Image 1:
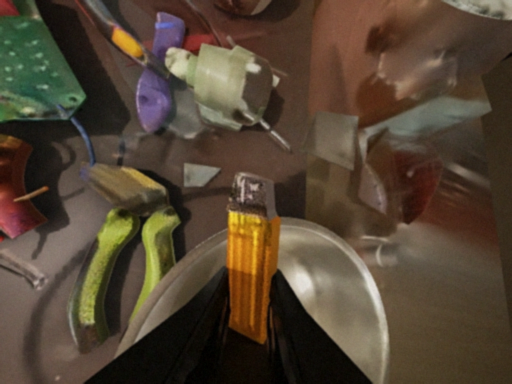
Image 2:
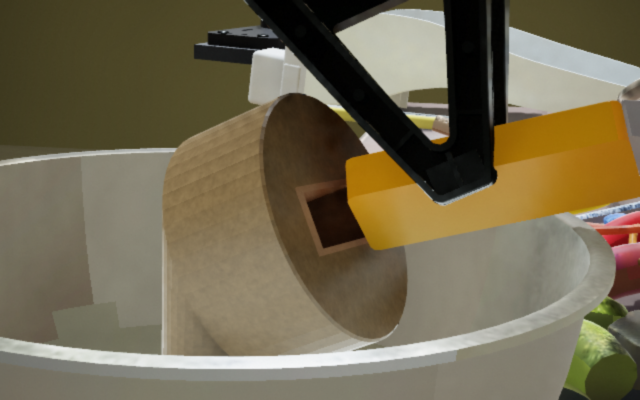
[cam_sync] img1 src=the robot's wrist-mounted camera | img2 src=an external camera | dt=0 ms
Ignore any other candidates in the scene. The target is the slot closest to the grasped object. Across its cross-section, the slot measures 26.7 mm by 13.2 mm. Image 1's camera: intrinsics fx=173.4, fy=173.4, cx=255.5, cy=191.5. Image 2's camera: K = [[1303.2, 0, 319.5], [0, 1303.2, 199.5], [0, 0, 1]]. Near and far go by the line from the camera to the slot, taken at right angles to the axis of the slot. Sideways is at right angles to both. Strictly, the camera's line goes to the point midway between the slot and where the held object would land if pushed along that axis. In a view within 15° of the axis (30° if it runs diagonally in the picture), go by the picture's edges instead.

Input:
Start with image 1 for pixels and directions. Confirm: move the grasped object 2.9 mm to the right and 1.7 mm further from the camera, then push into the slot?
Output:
Not yet. Swing the grasped object's rear end 14 degrees to the right, pivoting on its leading end. Roll it 34 degrees anticlockwise, as seen from its rear end. Then make that move, and slide it straight in.
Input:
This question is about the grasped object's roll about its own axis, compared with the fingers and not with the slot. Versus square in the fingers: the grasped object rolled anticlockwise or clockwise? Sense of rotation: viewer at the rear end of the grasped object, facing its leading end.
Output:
Clockwise
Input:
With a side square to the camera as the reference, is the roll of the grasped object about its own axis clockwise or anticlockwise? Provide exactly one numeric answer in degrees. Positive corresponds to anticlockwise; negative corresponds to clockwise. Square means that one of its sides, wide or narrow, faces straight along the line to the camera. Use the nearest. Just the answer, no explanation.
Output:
-25
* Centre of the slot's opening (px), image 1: (251, 331)
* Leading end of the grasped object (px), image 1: (247, 327)
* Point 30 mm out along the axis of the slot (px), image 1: (269, 288)
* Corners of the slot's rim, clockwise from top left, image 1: (228, 316), (271, 322), (276, 348), (226, 341)
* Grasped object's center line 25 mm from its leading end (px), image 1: (251, 285)
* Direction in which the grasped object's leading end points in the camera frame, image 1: [-0.09, 0.98, 0.16]
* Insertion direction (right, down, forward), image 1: [-0.31, 0.92, 0.25]
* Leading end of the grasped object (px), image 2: (356, 207)
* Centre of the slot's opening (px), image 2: (339, 214)
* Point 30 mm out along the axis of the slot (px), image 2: (454, 169)
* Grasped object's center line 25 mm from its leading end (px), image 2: (461, 183)
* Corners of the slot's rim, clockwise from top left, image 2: (303, 192), (355, 182), (374, 234), (323, 248)
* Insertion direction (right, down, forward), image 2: [-0.82, 0.33, 0.46]
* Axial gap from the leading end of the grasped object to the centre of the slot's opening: 3.0 mm
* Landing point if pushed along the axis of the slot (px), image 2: (346, 212)
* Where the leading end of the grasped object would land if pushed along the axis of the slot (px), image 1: (245, 331)
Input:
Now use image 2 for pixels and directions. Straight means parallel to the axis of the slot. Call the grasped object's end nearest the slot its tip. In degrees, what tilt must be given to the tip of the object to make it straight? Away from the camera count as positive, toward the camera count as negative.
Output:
+12°
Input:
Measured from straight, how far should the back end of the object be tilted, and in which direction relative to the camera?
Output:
12°, toward the camera
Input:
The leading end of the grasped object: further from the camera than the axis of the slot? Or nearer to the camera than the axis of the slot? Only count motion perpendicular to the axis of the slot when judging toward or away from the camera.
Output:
Further
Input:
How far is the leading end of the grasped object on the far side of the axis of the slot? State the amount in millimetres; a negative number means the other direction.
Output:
+3.4
